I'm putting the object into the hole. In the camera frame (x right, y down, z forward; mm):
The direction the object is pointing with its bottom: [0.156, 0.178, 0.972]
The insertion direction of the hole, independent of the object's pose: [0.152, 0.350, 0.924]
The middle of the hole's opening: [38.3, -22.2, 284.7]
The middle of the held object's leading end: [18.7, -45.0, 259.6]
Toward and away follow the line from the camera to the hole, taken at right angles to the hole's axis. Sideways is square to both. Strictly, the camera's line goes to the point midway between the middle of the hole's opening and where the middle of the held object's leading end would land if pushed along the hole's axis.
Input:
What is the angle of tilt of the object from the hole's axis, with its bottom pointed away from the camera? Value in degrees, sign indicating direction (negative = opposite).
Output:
+10
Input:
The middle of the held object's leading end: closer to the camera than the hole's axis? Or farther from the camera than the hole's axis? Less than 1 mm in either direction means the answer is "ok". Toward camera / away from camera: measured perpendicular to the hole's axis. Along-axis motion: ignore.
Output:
farther
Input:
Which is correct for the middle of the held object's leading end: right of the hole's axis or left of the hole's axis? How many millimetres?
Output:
13.7 mm left
